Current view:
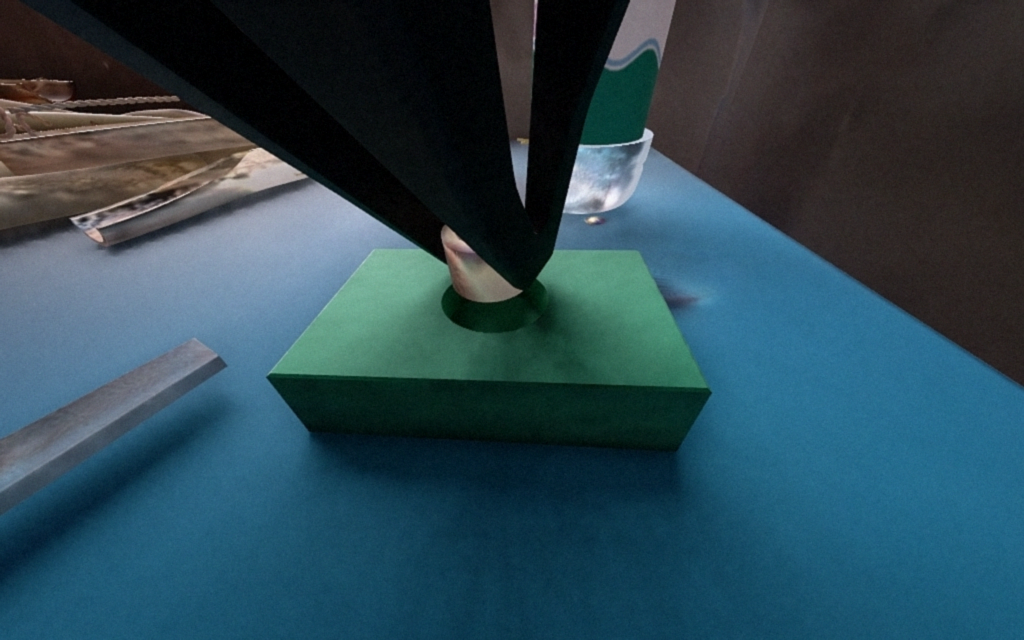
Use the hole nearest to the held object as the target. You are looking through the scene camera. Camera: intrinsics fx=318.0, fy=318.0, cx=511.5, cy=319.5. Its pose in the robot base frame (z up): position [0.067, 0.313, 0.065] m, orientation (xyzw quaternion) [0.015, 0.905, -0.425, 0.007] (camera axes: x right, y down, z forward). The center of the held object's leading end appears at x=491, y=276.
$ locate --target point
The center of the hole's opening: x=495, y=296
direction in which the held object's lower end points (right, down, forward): [0.08, 0.72, 0.69]
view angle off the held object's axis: 55°
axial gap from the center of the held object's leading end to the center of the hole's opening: 1 mm
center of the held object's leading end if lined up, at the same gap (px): x=495, y=293
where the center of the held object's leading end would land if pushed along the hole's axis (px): x=492, y=279
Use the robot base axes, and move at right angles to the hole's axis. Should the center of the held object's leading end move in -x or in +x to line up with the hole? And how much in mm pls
-x, 1 mm
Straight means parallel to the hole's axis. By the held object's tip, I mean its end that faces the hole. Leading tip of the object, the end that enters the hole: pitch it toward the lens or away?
Toward the lens
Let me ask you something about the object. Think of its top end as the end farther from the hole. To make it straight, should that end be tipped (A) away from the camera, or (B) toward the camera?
A
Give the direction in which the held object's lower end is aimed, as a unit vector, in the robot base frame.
[-0.06, -0.07, -1.00]
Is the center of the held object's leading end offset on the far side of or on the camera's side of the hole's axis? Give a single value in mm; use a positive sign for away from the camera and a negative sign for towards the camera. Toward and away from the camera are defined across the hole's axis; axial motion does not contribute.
+8
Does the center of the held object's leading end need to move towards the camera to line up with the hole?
yes
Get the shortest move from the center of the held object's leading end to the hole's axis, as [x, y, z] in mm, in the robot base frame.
[-1.2, 8.1, 0.0]
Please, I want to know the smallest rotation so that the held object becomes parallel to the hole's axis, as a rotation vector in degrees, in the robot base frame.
[4, -3, 0]
